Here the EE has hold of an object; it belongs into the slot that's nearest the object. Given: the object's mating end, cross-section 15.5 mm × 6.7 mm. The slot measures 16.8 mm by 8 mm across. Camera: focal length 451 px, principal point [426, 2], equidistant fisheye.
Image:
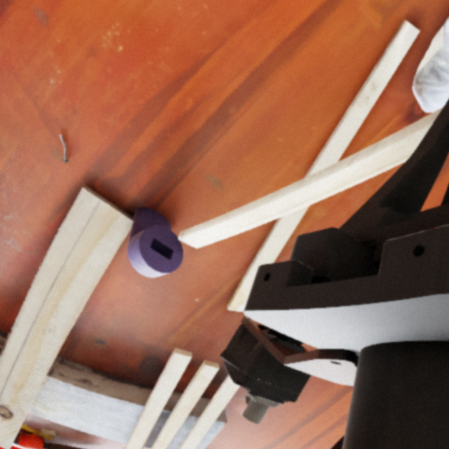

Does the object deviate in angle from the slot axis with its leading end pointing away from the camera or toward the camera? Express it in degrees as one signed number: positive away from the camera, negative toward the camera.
0
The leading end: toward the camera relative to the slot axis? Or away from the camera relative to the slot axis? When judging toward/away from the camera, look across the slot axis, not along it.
Away
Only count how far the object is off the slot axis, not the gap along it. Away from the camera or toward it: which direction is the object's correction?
Toward the camera.
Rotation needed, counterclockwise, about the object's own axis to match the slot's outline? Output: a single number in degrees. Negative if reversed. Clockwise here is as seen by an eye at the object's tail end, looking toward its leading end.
-7
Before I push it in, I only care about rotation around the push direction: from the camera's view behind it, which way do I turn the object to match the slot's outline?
Clockwise
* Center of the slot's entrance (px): [161, 249]
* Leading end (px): [188, 240]
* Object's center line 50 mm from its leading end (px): [224, 225]
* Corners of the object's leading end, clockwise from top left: [179, 231], [198, 241], [196, 249], [177, 239]
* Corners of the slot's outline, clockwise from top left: [153, 237], [173, 250], [170, 260], [149, 247]
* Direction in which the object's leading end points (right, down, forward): [-0.79, 0.52, 0.31]
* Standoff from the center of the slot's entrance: 10.4 mm
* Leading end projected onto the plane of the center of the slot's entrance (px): [181, 243]
